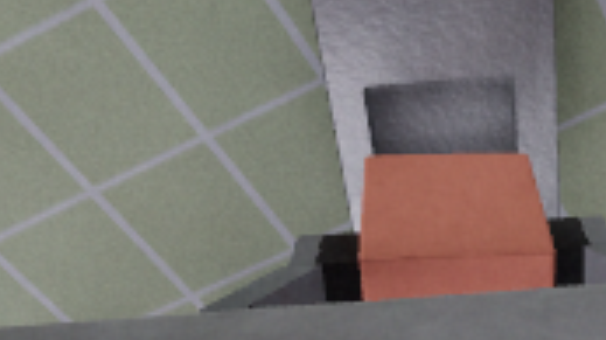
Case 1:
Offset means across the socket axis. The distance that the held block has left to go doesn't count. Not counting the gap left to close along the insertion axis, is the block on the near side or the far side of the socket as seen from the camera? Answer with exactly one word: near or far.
near

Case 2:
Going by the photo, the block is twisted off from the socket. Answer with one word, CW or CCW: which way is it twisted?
CW

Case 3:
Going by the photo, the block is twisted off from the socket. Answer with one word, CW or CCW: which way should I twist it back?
CCW
